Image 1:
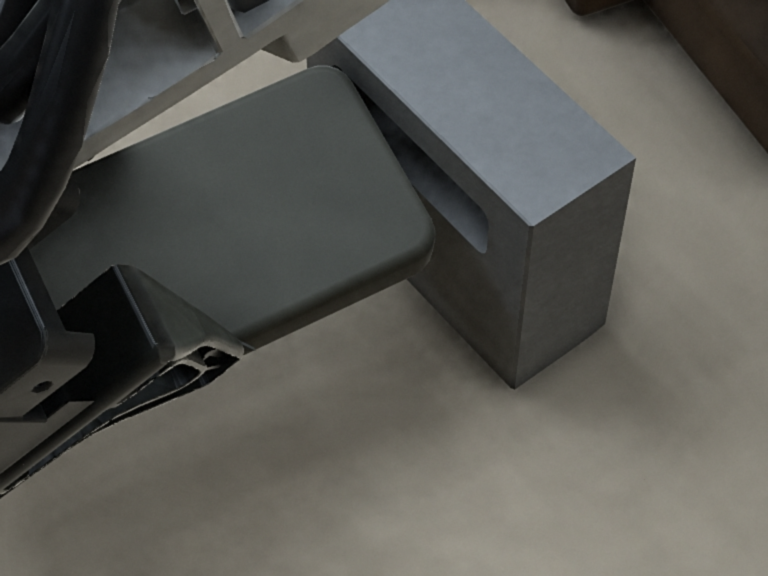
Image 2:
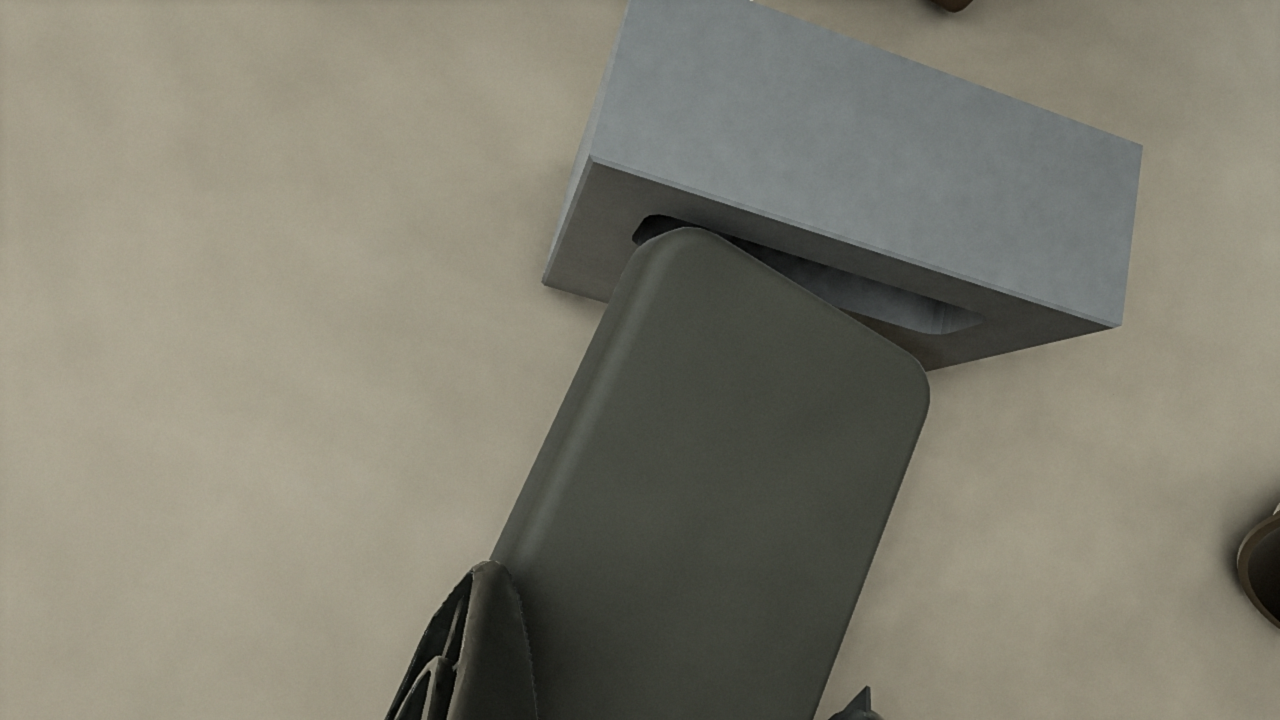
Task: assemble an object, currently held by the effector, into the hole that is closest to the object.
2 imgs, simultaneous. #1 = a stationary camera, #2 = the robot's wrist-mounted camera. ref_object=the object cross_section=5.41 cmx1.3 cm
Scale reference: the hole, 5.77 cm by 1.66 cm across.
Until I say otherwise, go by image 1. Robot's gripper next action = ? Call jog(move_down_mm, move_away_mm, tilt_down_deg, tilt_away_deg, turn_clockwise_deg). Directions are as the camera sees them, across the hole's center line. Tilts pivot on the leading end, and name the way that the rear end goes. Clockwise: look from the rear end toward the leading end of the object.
jog(2.2, 1.0, 7, -8, -11)
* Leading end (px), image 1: (390, 157)
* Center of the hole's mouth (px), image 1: (407, 157)
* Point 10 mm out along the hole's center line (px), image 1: (373, 179)
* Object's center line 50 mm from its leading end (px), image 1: (194, 246)
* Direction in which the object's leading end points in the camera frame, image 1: [0.88, -0.41, 0.22]
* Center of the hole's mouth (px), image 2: (807, 279)
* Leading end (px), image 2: (800, 297)
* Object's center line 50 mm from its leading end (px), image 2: (674, 598)
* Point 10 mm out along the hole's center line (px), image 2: (795, 338)
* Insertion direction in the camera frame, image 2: [0.23, -0.95, 0.19]
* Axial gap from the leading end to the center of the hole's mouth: 3.9 mm
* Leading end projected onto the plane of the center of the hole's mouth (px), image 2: (805, 274)
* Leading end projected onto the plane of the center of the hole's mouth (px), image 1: (404, 148)

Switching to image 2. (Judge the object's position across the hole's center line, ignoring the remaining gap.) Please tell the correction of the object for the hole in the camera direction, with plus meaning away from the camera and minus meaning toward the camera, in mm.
+2.4 mm
